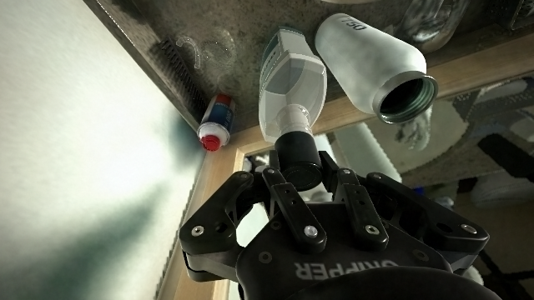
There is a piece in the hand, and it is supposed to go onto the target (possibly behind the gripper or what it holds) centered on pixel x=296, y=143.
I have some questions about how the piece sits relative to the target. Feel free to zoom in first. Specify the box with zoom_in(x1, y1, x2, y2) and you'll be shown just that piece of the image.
zoom_in(230, 100, 330, 200)
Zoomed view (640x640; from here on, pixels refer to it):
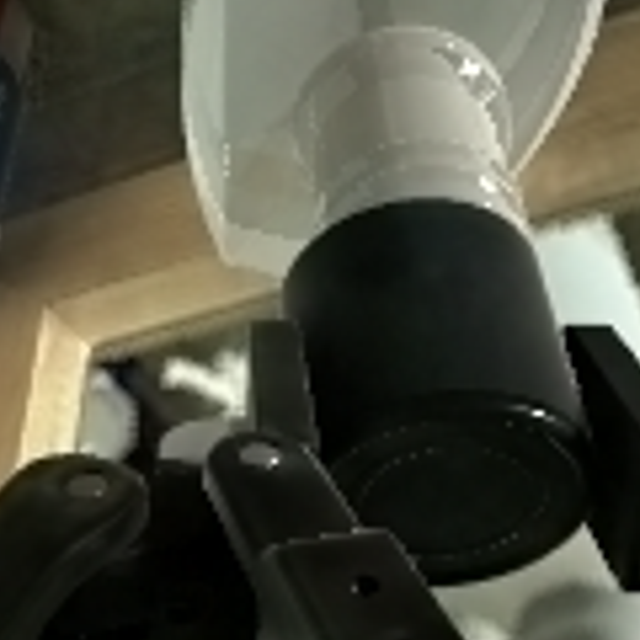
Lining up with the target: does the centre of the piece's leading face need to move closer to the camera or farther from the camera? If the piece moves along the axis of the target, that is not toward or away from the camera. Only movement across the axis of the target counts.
Farther
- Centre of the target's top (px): (424, 278)
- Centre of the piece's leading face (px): (409, 299)
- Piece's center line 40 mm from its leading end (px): (446, 503)
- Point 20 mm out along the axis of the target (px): (440, 367)
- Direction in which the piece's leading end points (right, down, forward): [-0.01, -0.69, 0.72]
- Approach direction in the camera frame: [-0.01, -0.70, 0.71]
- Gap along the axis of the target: 6 mm
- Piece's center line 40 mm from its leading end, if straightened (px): (444, 504)
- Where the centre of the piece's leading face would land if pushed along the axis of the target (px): (405, 272)
